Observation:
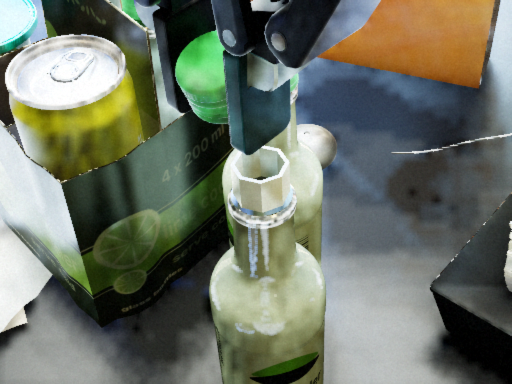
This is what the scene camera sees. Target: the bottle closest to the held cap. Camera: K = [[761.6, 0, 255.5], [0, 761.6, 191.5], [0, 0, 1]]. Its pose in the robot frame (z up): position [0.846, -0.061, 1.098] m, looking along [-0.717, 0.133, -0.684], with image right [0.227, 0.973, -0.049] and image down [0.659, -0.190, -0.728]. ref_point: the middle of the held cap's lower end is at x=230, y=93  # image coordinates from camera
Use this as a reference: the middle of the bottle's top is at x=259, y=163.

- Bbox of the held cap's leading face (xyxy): [193, 62, 268, 126]
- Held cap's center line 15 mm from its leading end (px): x=214, y=64
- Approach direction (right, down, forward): [0.05, 0.73, 0.68]
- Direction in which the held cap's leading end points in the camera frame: [0.29, 0.49, 0.82]
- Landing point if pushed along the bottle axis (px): x=236, y=167
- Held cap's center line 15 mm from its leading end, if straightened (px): x=226, y=53
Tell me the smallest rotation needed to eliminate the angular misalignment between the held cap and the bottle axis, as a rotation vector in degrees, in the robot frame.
[-17, -12, 0]
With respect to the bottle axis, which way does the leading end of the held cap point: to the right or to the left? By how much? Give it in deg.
Right, 14.8°
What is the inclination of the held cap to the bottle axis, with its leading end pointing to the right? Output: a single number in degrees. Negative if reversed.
14.8
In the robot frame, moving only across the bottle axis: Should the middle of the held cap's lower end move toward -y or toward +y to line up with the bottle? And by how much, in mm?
+y, 8.2 mm
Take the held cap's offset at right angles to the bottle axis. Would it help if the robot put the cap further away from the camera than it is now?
Yes
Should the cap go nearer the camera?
No
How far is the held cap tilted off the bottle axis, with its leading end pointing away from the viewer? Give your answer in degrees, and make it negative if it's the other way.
14.7
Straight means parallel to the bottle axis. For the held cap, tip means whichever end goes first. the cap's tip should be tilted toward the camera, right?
yes
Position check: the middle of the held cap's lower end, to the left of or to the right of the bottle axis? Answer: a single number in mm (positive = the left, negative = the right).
8.1
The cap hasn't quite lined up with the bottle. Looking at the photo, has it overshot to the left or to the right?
It has overshot to the left.
